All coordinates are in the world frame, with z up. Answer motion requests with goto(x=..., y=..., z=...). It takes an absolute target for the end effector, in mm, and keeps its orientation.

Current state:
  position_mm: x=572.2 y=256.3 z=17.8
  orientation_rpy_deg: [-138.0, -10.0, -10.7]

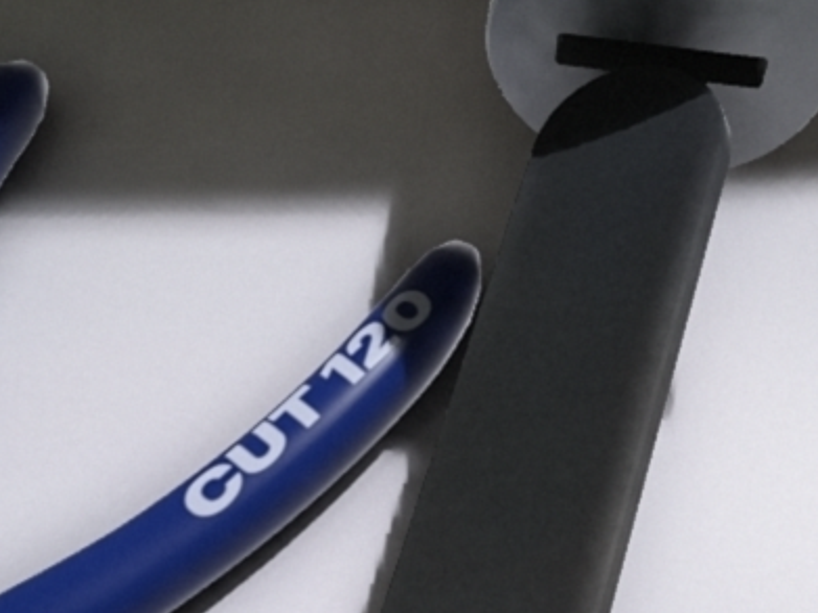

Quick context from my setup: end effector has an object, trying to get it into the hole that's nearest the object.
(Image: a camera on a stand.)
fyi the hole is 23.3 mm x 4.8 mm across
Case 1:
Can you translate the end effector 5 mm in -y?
goto(x=572.2, y=251.3, z=17.8)
